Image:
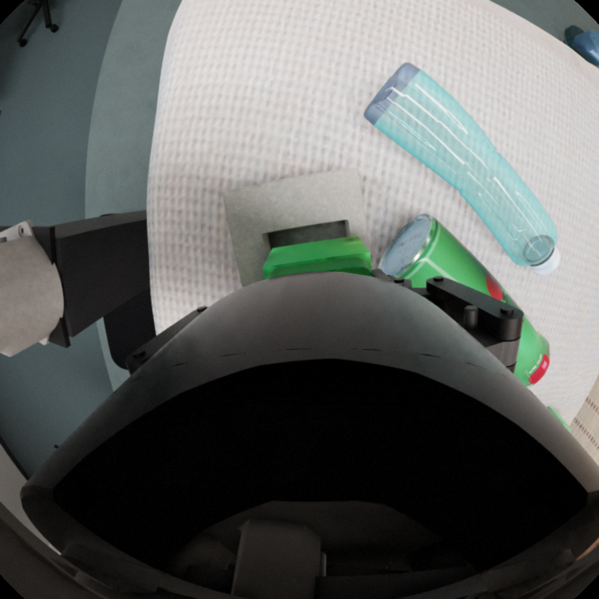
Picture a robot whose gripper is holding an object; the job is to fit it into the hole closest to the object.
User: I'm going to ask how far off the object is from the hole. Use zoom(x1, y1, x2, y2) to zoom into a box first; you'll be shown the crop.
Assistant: zoom(180, 140, 390, 350)
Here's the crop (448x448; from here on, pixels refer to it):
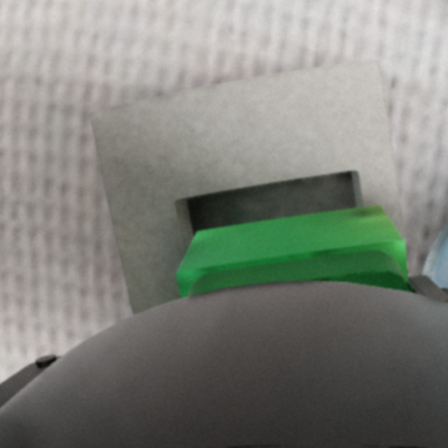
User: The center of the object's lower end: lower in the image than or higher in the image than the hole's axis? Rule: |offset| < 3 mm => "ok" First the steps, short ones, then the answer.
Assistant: Leading end at (300, 303), hole at (280, 273)
Gap along the axis ≈ 4.3 mm
Pushed straight in, it lands at (300, 300)
Its miss has a component of 26.3 px down in the image
Scale that way ≈ 2.77 px/mm
Offset = 26.3 / 2.77 = 9.5 mm
Answer: Lower
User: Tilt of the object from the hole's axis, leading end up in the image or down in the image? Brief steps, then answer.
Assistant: Leading end at (300, 303)
10 mm back along its center line: (301, 315)
If it were straight, that would be at (301, 312)
The difference has a component of 3.2 px down in the image
At about 2.9 px/mm, that's 3.2 / 2.9 = 1.1 mm
Its tail end leans asin(1.1 / 10) = 6° that way, so its leading end points up in the image
Answer: Up
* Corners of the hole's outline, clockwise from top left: (173, 200), (358, 169), (380, 344), (209, 369)
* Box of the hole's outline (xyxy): [173, 169, 380, 369]
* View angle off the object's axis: 23°
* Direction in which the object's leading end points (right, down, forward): [0.04, -0.44, 0.90]
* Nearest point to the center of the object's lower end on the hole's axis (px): (280, 276)
